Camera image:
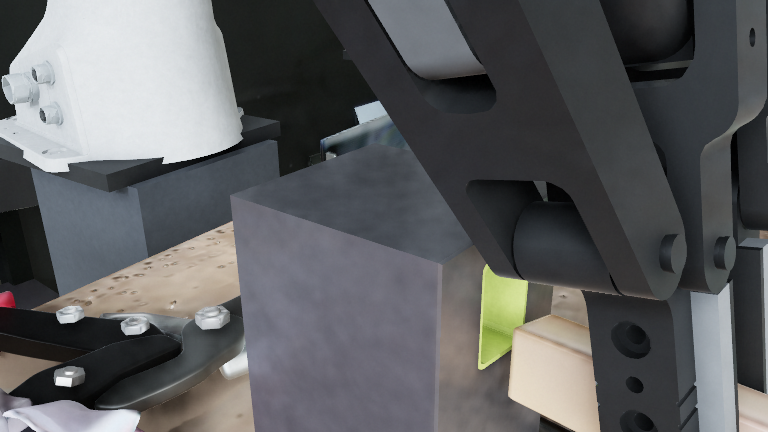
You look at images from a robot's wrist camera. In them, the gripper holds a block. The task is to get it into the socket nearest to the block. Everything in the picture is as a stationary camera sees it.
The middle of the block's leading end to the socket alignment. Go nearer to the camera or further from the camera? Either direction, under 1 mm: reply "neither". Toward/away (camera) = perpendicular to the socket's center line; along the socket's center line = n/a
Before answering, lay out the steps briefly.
Leading end at (525, 354), socket at (505, 306)
Gap along the axis ≈ 5.4 mm
Pushed straight in, it lands at (503, 345)
Its miss has a component of 11.3 px further from the camera
Scale that way ≈ 1.74 px/mm
Offset = 11.3 / 1.74 = 6.5 mm
Answer: nearer

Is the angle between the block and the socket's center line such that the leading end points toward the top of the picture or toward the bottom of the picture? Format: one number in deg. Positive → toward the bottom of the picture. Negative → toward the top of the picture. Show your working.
Leading end at (525, 354)
10 mm back along its center line: (565, 372)
If it were straight, that would be at (567, 370)
The difference has a component of 2.3 px toward the bottom of the picture
At about 4.71 px/mm, that's 2.3 / 4.71 = 0.5 mm
Its rear end leans asin(0.5 / 10) = 3° that way, so its leading end points toward the top of the picture
Answer: -3

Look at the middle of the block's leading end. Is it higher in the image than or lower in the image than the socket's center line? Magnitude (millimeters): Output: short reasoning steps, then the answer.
Leading end at (525, 354), socket at (505, 306)
Gap along the axis ≈ 5.4 mm
Pushed straight in, it lands at (503, 345)
Its miss has a component of 37.7 px toward the bottom of the picture
Scale that way ≈ 4.48 px/mm
Offset = 37.7 / 4.48 = 8.4 mm
Answer: lower, 8.4 mm

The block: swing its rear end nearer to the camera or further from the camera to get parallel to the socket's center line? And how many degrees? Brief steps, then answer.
If it were straight, the block would be seen about 70° from end-on
It's seen about 65° from end-on
Its rear end leans 70 - 65 = 5° nearer to the camera, so its leading end points further from the camera
Answer: further, 5°
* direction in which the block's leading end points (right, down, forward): [-0.72, -0.25, 0.65]
